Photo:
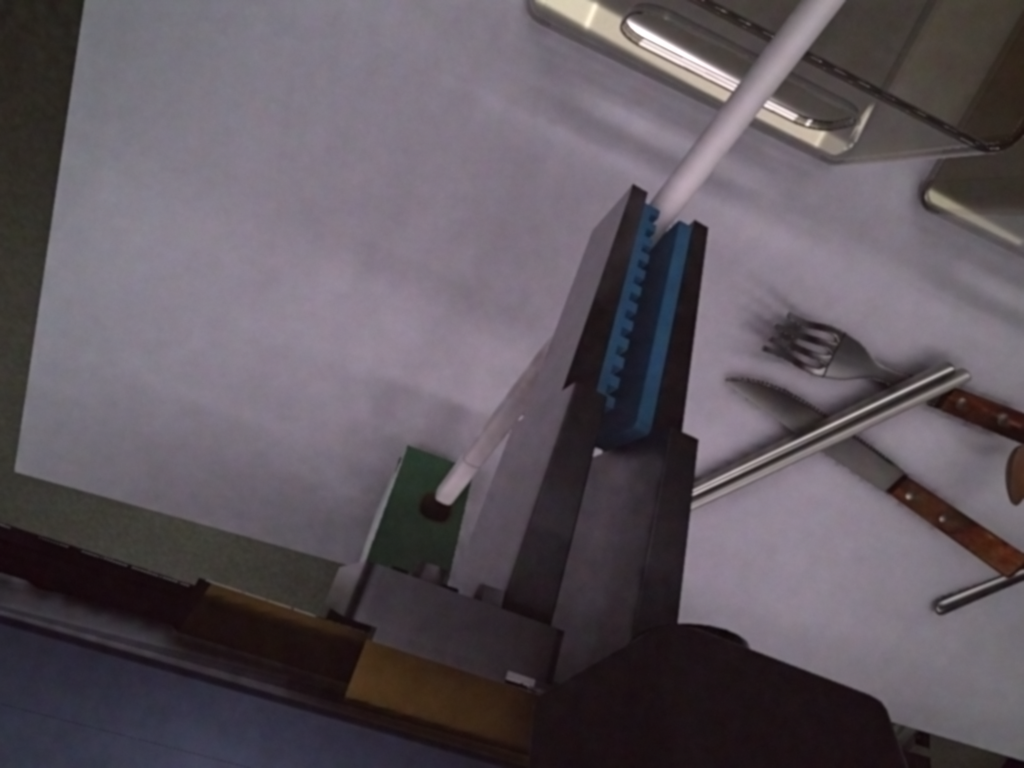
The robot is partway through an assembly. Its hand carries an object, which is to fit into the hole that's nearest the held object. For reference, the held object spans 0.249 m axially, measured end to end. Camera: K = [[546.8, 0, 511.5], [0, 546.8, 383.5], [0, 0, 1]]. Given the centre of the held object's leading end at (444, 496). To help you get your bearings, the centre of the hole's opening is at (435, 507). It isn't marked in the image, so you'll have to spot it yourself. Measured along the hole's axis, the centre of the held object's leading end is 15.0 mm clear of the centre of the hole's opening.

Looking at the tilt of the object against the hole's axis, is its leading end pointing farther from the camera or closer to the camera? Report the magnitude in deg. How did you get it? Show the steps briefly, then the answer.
Leading end at (444, 496)
50 mm back along its center line: (505, 416)
If it were straight, that would be at (494, 407)
The difference has a component of 2.7 px closer to the camera
At about 2.22 px/mm, that's 2.7 / 2.22 = 1.2 mm
Its tail end leans asin(1.2 / 50) = 1° that way, so its leading end points farther from the camera
Answer: 1° farther

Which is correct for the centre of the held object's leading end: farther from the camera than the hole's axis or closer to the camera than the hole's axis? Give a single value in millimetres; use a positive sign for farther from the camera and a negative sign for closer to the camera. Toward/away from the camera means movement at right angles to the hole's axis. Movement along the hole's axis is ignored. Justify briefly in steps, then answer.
Leading end at (444, 496), hole at (435, 507)
Gap along the axis ≈ 15.0 mm
Pushed straight in, it lands at (432, 518)
Its miss has a component of 11.0 px closer to the camera
Scale that way ≈ 2.21 px/mm
Offset = 11.0 / 2.21 = 5.0 mm
Answer: -5.0

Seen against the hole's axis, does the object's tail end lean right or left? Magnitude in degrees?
5° right

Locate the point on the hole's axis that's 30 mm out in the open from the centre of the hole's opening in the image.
(460, 462)

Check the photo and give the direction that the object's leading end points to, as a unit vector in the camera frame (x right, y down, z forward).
[-0.45, 0.62, 0.65]

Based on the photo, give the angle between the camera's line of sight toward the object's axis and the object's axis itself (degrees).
36
